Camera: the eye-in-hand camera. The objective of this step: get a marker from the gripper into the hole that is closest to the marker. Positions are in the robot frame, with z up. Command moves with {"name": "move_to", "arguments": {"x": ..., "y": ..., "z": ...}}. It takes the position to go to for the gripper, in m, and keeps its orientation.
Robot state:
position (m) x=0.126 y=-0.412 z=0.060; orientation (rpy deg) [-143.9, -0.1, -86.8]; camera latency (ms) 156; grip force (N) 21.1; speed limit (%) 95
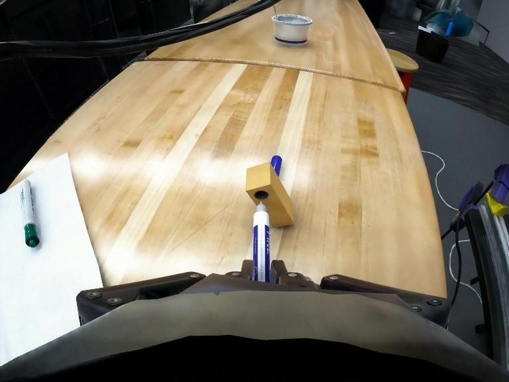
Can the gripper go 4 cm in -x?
{"name": "move_to", "arguments": {"x": 0.086, "y": -0.412, "z": 0.060}}
